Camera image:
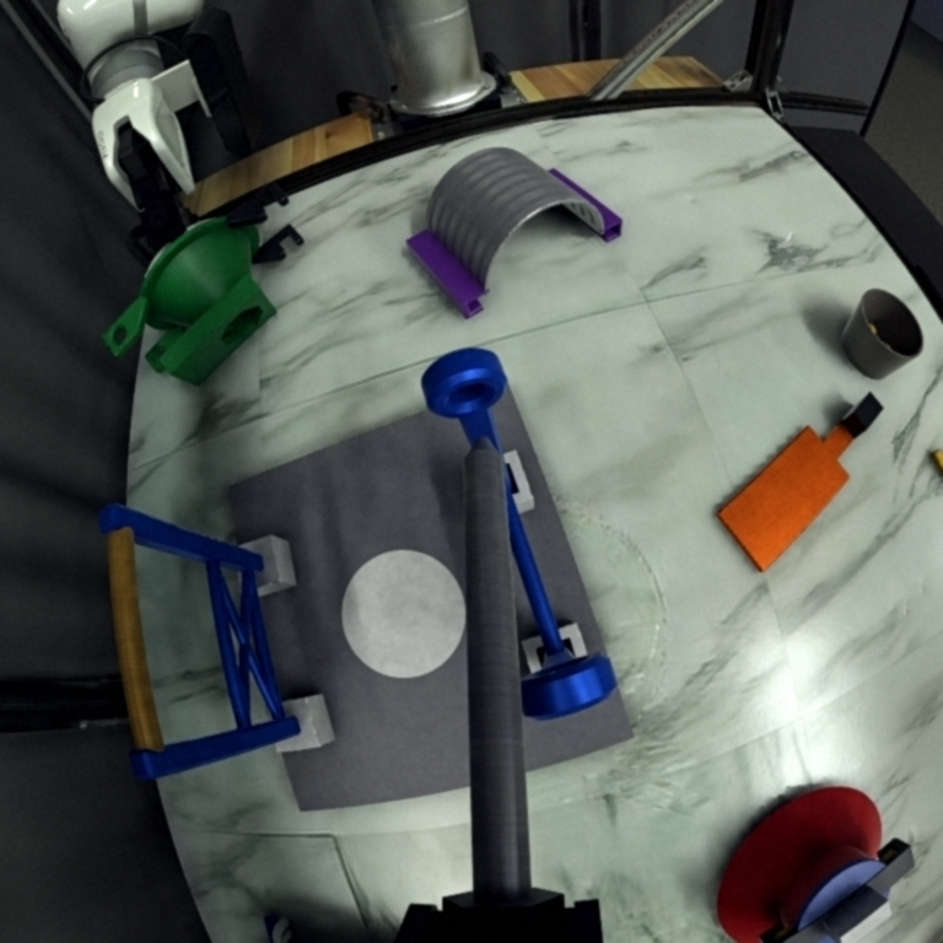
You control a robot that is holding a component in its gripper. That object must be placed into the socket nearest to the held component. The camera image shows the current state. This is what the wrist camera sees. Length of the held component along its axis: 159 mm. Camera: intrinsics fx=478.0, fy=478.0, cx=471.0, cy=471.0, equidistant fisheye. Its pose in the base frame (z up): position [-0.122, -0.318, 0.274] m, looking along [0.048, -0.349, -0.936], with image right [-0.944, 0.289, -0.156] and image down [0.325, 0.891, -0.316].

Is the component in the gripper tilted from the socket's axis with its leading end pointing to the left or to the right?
right

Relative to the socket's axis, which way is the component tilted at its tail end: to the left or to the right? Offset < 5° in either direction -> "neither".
left

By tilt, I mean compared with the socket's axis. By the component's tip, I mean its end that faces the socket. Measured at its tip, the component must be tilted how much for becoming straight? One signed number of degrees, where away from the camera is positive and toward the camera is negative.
-20.9°

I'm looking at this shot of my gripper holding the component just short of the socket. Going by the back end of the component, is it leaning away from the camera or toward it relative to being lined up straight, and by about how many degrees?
Toward the camera, 20.9°

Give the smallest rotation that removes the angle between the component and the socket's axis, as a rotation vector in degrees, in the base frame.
[-21, 0, 12]

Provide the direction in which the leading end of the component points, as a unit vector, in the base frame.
[-0.20, -0.92, -0.35]
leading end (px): (481, 440)
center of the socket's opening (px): (469, 398)
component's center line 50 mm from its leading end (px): (489, 585)
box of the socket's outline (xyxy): [445, 384, 492, 412]
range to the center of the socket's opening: 15.7 cm
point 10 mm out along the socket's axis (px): (478, 424)
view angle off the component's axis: 46.7°

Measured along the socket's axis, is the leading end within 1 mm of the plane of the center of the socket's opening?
no
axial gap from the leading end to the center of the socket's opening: 15.5 mm
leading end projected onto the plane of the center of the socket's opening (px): (467, 399)
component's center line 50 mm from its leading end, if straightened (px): (533, 593)
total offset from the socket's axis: 0.6 mm
